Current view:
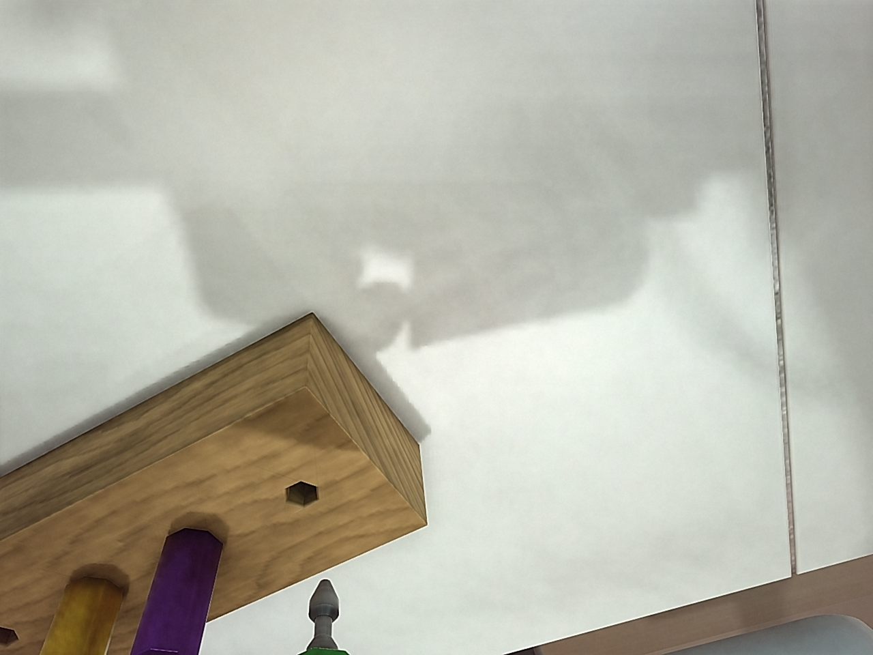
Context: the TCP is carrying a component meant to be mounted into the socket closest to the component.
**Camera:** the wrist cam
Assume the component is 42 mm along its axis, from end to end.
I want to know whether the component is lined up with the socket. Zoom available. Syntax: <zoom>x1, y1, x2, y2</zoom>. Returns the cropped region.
<zoom>150, 275, 530, 655</zoom>
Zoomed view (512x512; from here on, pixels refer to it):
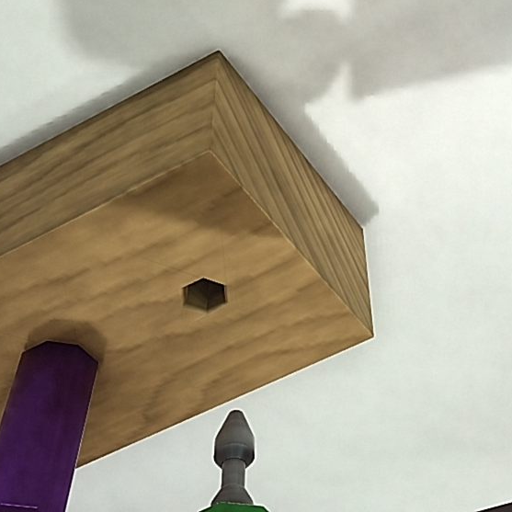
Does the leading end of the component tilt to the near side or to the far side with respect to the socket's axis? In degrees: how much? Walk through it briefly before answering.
If it were straight, the component would be seen about 53° from end-on
It's seen about 49° from end-on
Its rear end leans 53 - 49 = 4° to the near side, so its leading end points to the far side
=> 4° to the far side
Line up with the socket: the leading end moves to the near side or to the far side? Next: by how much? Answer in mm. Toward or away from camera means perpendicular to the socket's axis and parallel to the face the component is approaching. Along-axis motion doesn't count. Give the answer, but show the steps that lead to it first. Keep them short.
Leading end at (236, 413), socket at (204, 296)
Gap along the axis ≈ 26.1 mm
Pushed straight in, it lands at (242, 254)
Its miss has a component of 43.2 px to the near side
Scale that way ≈ 4.99 px/mm
Offset = 43.2 / 4.99 = 8.7 mm
=> 8.7 mm to the far side
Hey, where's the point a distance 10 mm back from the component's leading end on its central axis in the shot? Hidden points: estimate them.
(232, 486)
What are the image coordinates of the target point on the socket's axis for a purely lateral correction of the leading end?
(191, 457)
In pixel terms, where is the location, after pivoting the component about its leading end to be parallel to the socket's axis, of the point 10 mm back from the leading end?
(232, 490)
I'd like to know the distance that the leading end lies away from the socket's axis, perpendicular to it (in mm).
10.0
